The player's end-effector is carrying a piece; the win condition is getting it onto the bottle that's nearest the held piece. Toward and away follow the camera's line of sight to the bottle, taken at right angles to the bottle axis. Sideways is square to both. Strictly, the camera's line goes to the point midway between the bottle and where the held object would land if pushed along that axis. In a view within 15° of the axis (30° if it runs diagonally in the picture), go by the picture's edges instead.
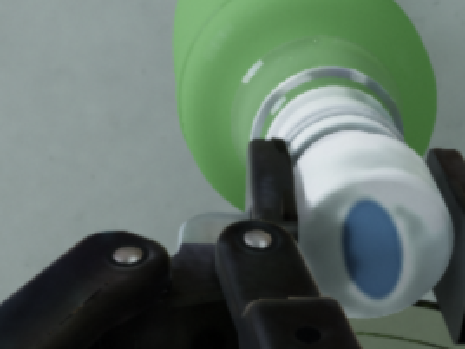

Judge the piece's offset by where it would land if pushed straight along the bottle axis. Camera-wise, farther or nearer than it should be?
Farther
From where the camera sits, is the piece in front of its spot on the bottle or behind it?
behind
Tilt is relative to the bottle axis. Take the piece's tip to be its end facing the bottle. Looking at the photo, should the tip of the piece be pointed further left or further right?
It should be pointed further left.
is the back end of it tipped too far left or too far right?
left
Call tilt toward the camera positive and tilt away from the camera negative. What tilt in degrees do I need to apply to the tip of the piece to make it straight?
-2°
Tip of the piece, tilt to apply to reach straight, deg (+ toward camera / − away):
-2°
